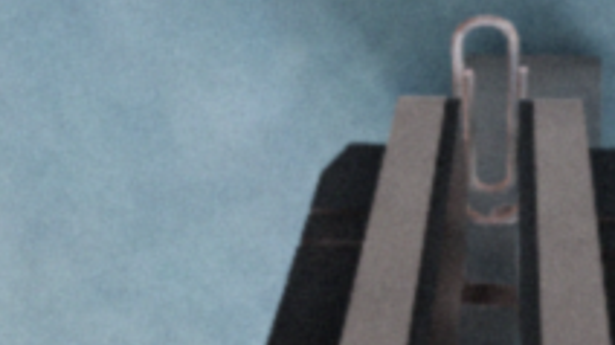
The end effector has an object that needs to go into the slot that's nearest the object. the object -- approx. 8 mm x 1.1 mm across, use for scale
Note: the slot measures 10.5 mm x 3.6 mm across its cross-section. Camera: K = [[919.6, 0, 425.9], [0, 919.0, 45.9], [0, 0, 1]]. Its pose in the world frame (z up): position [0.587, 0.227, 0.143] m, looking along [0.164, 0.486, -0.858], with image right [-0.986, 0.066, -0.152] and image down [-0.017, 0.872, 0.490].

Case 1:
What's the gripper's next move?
Roll the object 10.5° clockwise, as seen from its back end. Then slide it straight in.
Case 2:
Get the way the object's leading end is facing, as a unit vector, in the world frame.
[0.02, 1.00, -0.03]
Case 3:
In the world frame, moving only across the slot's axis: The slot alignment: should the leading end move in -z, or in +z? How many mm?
+z, 1 mm
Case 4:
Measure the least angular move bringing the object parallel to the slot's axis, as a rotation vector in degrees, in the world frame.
[2, 0, 1]
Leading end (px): [492, 224]
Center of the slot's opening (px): [495, 294]
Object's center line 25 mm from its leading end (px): [489, 42]
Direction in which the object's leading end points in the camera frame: [0.05, 0.86, 0.51]
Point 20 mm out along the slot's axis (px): [489, 163]
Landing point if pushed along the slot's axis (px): [495, 290]
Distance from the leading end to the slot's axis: 1 mm
